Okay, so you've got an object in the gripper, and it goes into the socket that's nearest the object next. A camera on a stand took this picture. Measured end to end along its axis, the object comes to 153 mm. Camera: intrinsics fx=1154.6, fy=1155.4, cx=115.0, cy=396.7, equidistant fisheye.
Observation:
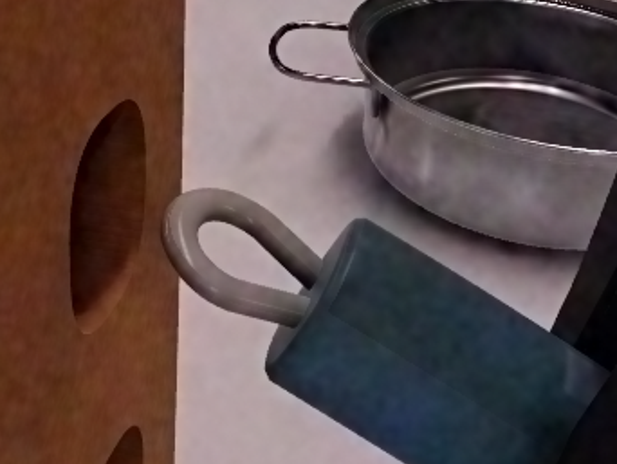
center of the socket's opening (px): (110, 216)
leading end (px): (166, 208)
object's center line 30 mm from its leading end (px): (487, 407)
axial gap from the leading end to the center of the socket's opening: 2 mm
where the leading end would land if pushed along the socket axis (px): (138, 203)
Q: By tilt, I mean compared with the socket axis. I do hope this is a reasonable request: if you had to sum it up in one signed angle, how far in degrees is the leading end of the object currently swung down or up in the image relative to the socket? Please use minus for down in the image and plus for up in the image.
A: +22°
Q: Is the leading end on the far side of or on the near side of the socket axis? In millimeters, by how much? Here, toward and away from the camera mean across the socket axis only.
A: far side, 6 mm
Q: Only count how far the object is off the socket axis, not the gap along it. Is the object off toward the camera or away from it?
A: away
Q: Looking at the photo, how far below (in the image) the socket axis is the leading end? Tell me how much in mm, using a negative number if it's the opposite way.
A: -1
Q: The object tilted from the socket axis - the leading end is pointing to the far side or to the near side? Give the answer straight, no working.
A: near side
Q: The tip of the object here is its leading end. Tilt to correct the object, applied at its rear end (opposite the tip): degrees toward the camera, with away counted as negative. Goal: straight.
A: 15°
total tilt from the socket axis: 26°
